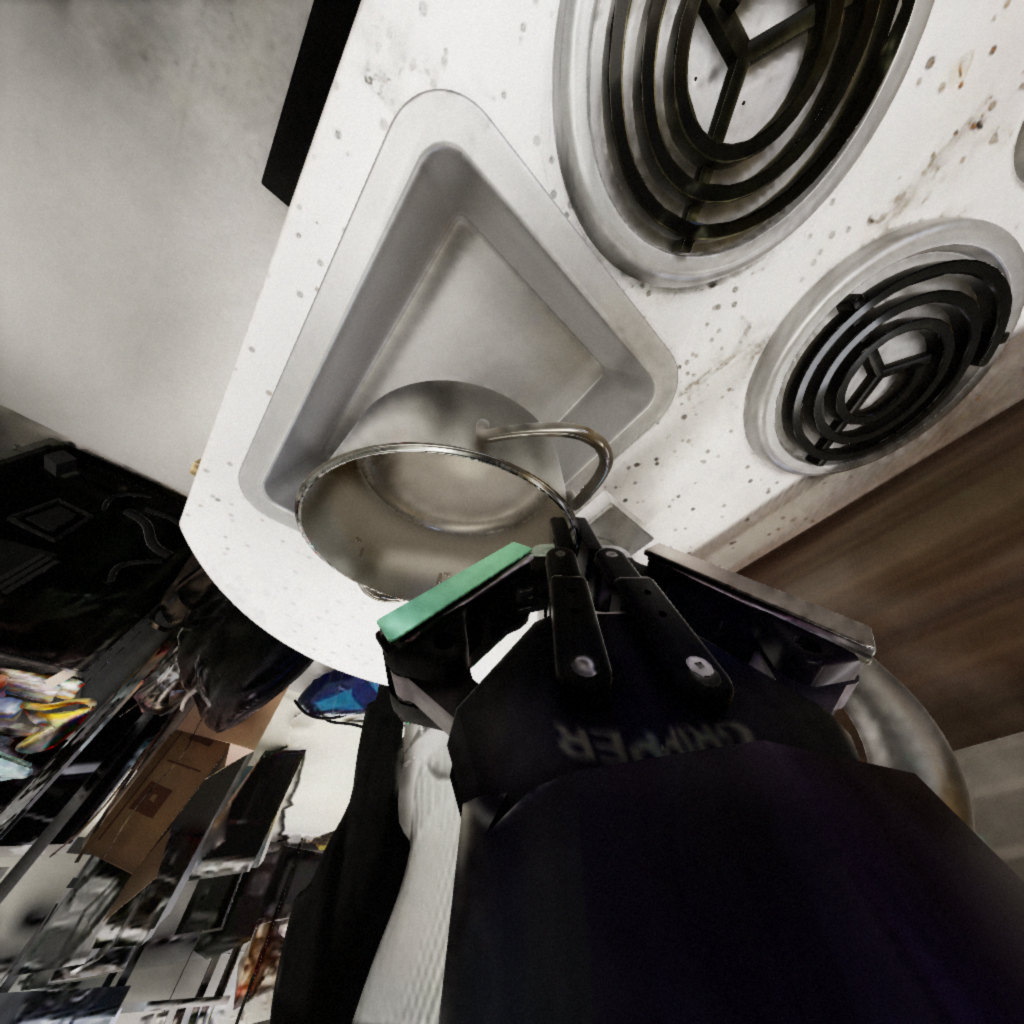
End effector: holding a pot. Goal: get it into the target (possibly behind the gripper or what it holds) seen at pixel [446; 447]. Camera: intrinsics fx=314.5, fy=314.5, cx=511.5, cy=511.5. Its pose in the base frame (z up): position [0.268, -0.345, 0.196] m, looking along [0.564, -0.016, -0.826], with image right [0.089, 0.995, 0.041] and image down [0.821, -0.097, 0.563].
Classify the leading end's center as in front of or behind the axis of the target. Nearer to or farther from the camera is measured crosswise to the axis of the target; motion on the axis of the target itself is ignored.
Behind

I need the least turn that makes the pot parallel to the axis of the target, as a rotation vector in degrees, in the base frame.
[-5, -15, 0]

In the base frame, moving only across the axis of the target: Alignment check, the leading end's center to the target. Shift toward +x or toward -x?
-x

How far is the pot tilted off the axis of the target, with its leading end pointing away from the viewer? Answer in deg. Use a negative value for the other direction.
-16.0

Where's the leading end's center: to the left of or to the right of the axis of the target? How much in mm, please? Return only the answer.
12 mm right

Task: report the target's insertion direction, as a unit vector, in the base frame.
[0.00, 0.00, -1.00]

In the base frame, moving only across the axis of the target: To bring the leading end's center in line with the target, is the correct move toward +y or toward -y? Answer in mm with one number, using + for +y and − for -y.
-10

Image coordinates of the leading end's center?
x=460, y=466

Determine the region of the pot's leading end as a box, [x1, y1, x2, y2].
[371, 385, 546, 520]

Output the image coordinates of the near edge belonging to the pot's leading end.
x=484, y=391

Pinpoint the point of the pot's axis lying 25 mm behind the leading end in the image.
x=455, y=497

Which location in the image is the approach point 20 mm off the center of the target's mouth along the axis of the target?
x=442, y=460

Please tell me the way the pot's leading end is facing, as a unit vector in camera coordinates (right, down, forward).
[0.02, -0.77, 0.64]

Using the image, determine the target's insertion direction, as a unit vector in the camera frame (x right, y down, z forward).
[-0.04, -0.56, 0.83]

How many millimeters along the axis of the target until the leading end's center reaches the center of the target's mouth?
18 mm

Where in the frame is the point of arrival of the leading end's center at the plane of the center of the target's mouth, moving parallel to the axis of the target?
x=463, y=454
